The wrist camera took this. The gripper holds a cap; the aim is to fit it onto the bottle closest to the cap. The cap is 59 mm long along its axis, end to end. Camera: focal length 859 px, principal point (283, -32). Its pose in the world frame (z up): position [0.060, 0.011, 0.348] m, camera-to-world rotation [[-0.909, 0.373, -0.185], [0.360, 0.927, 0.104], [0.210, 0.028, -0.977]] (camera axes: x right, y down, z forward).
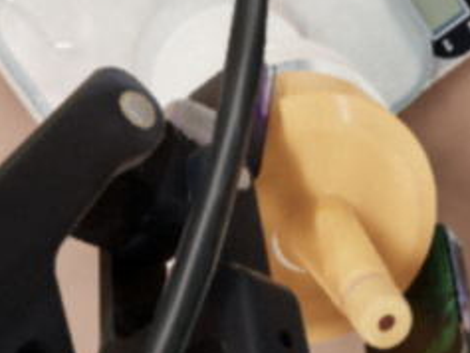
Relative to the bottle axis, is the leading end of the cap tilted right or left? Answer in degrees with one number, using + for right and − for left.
-1.4
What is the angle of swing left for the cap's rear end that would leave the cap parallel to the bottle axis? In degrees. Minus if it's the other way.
1.4
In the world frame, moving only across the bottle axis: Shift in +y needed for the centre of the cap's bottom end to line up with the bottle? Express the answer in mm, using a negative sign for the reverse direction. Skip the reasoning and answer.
-2
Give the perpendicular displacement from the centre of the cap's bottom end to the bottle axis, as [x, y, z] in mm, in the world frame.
[-5.6, -1.9, 0.0]
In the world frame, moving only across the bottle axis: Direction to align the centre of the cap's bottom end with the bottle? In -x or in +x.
-x
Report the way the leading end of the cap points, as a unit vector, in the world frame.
[-0.01, -0.08, -1.00]
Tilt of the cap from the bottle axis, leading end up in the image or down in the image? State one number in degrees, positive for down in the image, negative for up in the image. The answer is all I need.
-4.5
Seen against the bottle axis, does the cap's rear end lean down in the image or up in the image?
down
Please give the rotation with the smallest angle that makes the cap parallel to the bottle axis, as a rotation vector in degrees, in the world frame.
[5, 0, 0]
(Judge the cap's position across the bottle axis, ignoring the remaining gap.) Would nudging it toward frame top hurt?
No
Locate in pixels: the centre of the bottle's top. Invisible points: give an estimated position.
(291, 147)
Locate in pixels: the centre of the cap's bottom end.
(293, 188)
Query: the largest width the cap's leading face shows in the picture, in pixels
243
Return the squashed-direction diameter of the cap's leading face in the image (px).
222
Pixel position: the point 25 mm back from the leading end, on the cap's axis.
(325, 234)
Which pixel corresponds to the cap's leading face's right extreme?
(406, 180)
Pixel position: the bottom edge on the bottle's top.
(291, 247)
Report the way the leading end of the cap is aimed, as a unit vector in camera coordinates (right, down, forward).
[-0.23, -0.11, 0.97]
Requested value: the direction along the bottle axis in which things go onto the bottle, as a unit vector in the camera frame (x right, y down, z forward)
[-0.21, -0.03, 0.98]
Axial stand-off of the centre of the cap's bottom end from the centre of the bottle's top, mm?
22 mm
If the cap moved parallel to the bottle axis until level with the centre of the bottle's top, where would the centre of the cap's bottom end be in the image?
(273, 163)
